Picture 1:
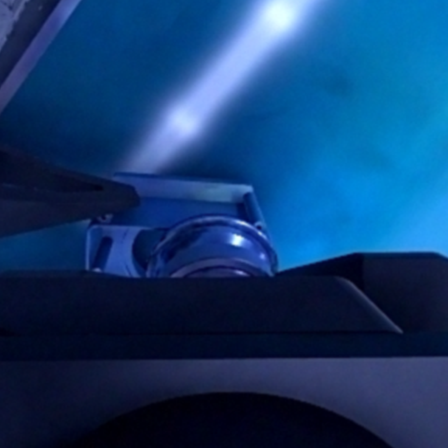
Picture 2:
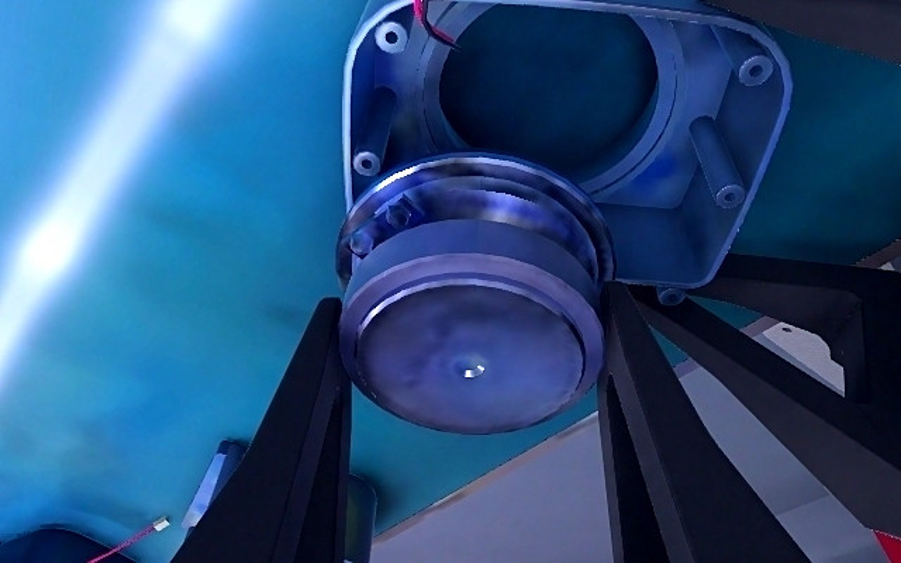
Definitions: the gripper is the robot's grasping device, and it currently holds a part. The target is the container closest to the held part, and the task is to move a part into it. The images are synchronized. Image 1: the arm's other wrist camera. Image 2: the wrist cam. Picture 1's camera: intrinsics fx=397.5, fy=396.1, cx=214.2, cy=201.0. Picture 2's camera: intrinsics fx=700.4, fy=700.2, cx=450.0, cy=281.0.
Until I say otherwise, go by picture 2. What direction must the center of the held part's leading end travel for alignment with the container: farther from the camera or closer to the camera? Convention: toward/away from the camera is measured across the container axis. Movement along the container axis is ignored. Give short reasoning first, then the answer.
Picture 2: leading end at (474, 264), container at (553, 158)
Picture 1: leading end at (212, 270), container at (177, 286)
Let g be the gap along the axis, d the offset away from picture 2's camera, and s the offset to the right in picture 2
s ≈ -15.3 mm
In picture 2 it looks 18.2 mm out along the axis: 0.55 g + 0.83 d + 0.09 s = 18.2
In picture 1 it looks -6.4 mm out along the axis: 0.62 g - 0.78 d + 0.08 s = -6.4
Solving: g = 11.6 mm, d = 15.9 mm
=> Closer
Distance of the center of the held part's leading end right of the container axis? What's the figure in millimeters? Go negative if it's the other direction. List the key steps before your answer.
Leading end at (474, 264), container at (553, 158)
Gap along the axis ≈ 11.7 mm
Pushed straight in, it lands at (476, 226)
Its miss has a component of 78.1 px left
Scale that way ≈ 5.1 px/mm
Offset = 78.1 / 5.1 = 15.3 mm
=> -15.3
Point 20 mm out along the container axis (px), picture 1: (176, 317)
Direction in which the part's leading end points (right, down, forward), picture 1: [-0.07, -0.44, 0.89]
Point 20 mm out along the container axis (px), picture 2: (559, 224)
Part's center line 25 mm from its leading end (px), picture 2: (468, 362)
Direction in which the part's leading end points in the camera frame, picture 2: [0.06, -0.68, 0.73]
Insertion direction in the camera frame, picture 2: [0.06, -0.68, 0.73]
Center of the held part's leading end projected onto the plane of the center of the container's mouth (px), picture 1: (210, 254)
